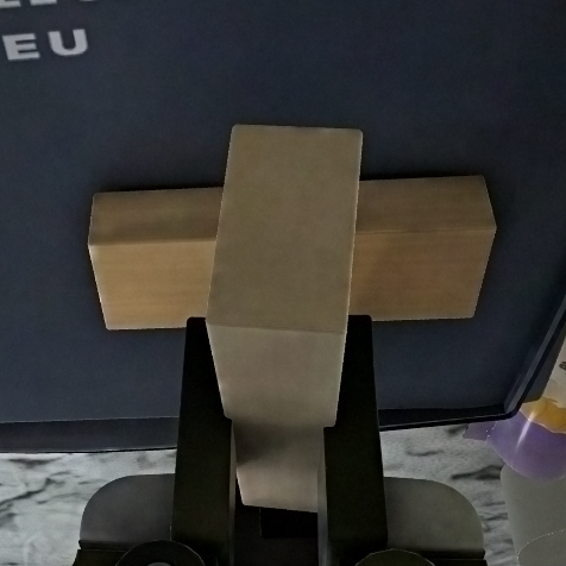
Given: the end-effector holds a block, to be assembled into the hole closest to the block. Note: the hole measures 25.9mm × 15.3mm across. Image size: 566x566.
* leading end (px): x=289, y=442
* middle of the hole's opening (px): x=300, y=475
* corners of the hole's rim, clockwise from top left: x=258, y=418, x=337, y=416, x=347, y=536, x=260, y=538
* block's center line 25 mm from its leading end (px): x=288, y=392
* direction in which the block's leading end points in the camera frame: [0.11, 0.36, 0.93]
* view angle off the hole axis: 31.4 deg
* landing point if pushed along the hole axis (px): x=289, y=460
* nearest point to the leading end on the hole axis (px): x=300, y=457
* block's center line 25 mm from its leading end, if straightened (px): x=289, y=357

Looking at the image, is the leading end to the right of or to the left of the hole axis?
left

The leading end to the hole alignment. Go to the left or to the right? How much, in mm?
right, 2.1 mm

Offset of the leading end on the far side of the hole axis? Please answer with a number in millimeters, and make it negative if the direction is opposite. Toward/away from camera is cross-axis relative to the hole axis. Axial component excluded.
3.1

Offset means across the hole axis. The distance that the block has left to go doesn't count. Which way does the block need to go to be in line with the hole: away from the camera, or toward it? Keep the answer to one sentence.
It needs to go toward the camera.

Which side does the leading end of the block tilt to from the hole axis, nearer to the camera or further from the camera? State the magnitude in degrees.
further, 15.0 deg

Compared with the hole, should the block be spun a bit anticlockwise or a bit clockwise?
anticlockwise

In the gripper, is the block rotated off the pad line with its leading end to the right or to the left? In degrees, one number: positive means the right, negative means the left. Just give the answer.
0.7

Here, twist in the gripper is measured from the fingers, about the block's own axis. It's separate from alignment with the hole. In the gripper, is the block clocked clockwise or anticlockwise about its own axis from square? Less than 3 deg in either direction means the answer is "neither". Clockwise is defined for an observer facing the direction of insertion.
clockwise
